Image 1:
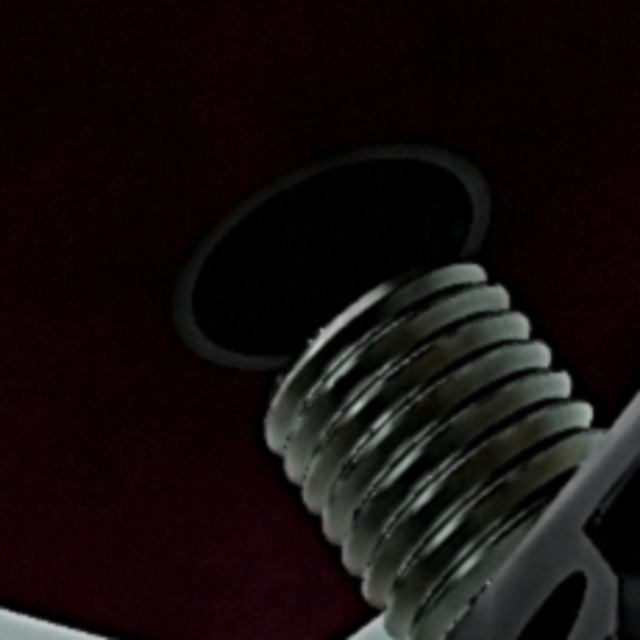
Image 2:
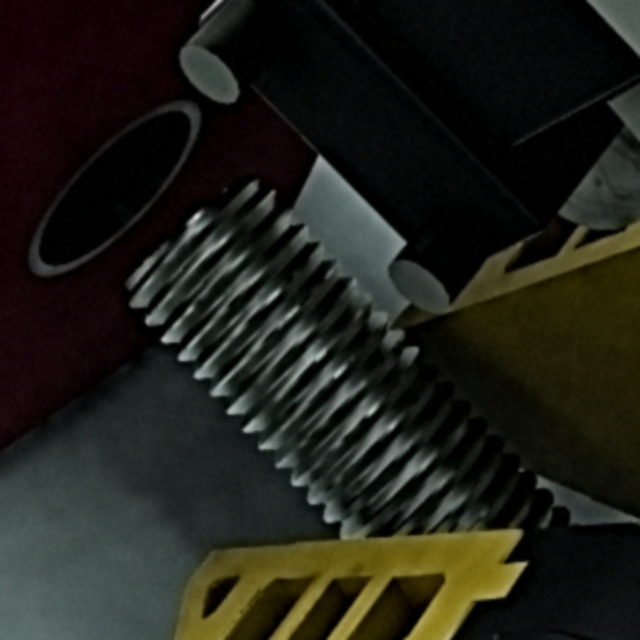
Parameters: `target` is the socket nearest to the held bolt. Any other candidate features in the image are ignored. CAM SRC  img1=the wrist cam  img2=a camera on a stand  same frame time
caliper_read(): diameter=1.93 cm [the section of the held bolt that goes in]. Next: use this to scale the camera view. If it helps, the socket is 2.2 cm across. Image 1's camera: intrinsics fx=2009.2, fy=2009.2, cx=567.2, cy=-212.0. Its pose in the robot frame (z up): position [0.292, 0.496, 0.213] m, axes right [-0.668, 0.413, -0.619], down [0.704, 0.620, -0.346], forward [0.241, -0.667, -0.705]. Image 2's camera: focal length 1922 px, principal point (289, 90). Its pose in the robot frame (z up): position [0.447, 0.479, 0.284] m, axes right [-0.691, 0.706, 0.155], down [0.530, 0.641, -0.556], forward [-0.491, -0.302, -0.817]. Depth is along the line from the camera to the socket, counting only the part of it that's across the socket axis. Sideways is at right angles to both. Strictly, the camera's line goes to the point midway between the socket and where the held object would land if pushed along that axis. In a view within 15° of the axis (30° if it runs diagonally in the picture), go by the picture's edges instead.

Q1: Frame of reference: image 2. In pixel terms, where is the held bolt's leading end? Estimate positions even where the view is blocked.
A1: (185, 227)

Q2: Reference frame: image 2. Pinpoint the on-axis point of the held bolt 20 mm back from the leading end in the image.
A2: (314, 368)

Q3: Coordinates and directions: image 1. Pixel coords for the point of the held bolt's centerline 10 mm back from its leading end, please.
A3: (448, 457)

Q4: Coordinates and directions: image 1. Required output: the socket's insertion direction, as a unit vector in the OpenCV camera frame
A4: [-0.41, -0.62, 0.67]

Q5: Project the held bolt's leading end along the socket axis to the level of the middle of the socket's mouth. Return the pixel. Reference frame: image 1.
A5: (326, 243)

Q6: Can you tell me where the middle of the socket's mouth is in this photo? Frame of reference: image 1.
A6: (336, 260)

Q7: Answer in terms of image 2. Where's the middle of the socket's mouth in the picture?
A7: (116, 189)

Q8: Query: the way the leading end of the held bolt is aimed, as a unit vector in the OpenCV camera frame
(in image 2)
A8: [-0.68, -0.73, 0.06]

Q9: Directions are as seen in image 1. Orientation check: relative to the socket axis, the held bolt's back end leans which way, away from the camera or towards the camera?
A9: away

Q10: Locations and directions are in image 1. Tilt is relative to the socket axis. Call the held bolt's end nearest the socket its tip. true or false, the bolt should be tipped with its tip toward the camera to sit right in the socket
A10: false

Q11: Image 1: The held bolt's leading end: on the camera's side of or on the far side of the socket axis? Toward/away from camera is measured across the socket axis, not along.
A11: camera's side

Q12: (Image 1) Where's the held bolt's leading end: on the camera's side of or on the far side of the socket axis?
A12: camera's side

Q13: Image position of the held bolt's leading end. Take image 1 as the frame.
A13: (368, 341)

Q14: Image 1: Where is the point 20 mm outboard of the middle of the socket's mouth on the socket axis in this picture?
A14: (435, 490)

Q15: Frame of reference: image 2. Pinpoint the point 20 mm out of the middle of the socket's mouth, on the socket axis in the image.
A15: (247, 315)

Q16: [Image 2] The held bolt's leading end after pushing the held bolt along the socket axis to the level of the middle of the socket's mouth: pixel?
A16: (127, 171)

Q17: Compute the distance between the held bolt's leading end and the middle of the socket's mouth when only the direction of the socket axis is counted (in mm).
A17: 9.0

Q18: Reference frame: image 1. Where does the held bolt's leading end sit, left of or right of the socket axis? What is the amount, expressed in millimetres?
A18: 0.2 mm left
